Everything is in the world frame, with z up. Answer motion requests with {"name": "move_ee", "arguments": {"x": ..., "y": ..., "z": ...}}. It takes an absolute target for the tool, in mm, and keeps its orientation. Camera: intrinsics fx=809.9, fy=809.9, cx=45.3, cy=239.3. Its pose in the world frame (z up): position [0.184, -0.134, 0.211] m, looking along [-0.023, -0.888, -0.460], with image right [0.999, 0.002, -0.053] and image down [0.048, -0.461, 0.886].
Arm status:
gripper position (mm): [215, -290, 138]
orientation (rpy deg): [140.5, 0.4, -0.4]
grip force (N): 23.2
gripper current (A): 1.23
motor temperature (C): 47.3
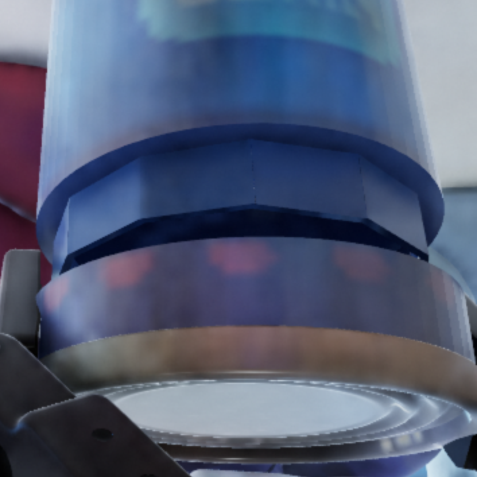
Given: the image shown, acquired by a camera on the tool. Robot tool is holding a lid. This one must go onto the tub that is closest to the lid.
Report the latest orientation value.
[140.5, 0.4, -0.4]

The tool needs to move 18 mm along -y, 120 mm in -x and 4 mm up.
{"name": "move_ee", "arguments": {"x": 95, "y": -308, "z": 142}}

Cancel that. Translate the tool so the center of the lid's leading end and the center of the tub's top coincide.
{"name": "move_ee", "arguments": {"x": 214, "y": -290, "z": 134}}
